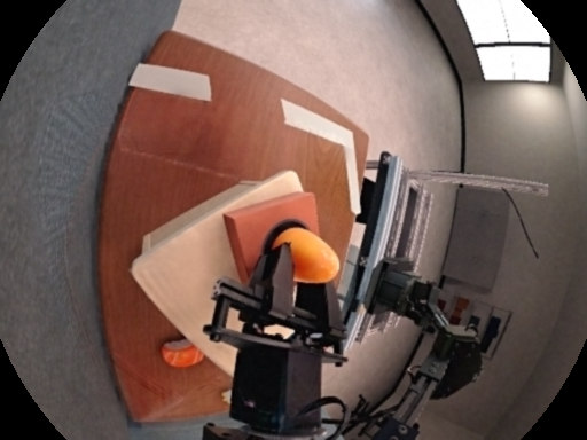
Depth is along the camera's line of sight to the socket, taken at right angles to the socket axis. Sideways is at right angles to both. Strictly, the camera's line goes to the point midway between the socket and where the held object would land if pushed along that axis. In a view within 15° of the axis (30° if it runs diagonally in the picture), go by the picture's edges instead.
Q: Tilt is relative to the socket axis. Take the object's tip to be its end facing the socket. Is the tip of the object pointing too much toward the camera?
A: No

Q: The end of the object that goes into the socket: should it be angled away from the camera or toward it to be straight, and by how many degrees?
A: Toward the camera, 9°

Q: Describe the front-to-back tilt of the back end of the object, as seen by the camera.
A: Leaning toward the camera

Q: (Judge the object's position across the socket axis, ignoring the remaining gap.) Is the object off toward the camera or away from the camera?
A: away from the camera

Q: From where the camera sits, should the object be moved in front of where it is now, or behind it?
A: in front

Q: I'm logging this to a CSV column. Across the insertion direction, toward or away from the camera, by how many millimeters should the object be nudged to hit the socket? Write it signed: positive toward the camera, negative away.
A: 3.1
